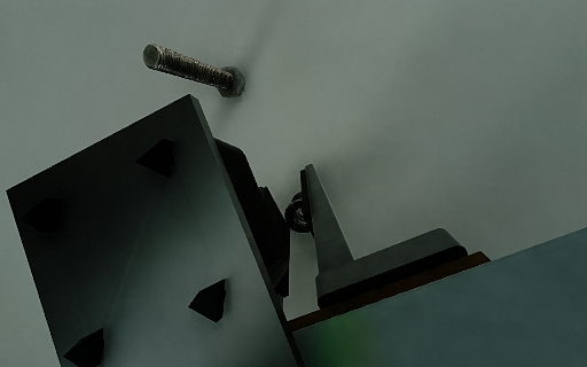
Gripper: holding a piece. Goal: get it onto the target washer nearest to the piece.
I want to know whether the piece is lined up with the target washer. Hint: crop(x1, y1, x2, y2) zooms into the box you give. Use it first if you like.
crop(240, 150, 360, 270)
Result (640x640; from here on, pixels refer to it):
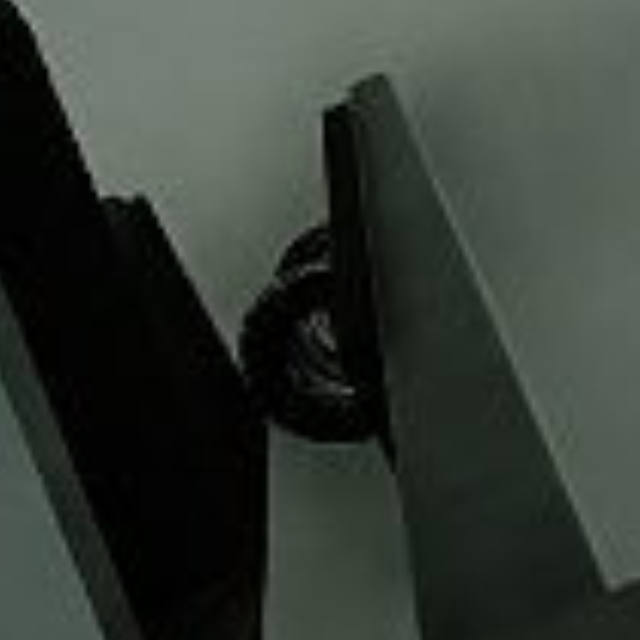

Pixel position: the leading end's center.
[336, 348]

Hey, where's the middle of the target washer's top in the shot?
[356, 313]

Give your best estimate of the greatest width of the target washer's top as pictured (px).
190 px

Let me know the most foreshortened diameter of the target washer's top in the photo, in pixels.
174 px

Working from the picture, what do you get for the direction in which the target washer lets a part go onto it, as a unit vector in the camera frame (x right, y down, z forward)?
[0.33, -0.15, 0.93]

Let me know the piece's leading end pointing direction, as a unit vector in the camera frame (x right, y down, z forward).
[0.01, -0.33, 0.94]

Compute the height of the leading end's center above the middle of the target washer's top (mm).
5 mm

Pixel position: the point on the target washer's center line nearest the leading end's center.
[340, 326]

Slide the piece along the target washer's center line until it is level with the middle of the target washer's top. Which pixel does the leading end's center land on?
[352, 335]

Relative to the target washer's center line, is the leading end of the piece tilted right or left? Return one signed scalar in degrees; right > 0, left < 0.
-19

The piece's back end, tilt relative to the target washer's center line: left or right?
right

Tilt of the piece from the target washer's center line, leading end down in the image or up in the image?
up

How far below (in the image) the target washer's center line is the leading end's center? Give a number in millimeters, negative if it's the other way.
2

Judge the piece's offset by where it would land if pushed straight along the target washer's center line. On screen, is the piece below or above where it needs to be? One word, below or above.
below
